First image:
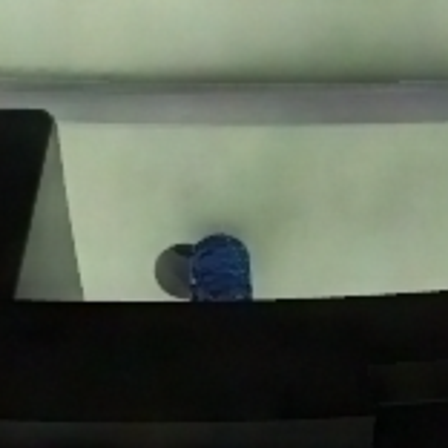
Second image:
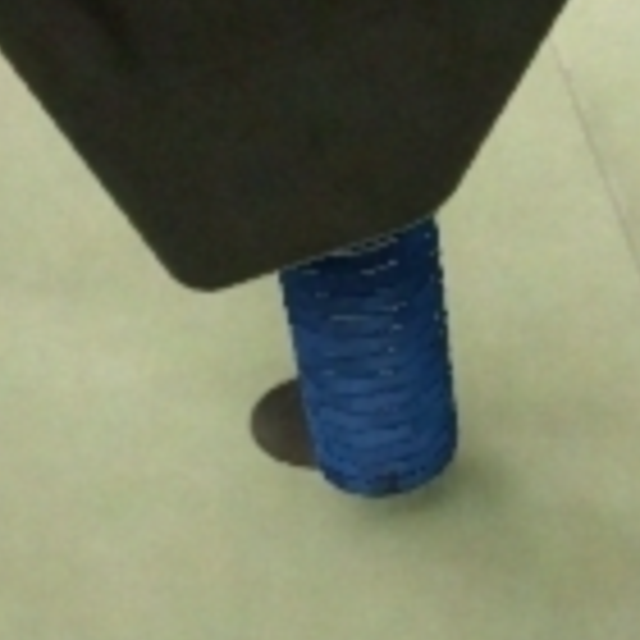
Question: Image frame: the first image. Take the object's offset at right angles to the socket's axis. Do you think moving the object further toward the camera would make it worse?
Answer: Yes
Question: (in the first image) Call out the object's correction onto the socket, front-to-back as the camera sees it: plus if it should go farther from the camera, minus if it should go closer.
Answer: +4.0 mm
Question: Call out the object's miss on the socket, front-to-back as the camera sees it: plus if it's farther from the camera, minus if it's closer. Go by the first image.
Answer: -4.0 mm
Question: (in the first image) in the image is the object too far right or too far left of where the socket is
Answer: too far right
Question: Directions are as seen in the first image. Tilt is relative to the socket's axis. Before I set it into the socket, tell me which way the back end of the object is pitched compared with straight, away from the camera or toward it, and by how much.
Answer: Away from the camera by 5°
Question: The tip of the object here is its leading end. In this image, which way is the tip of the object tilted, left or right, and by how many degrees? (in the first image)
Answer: Left, 5 degrees
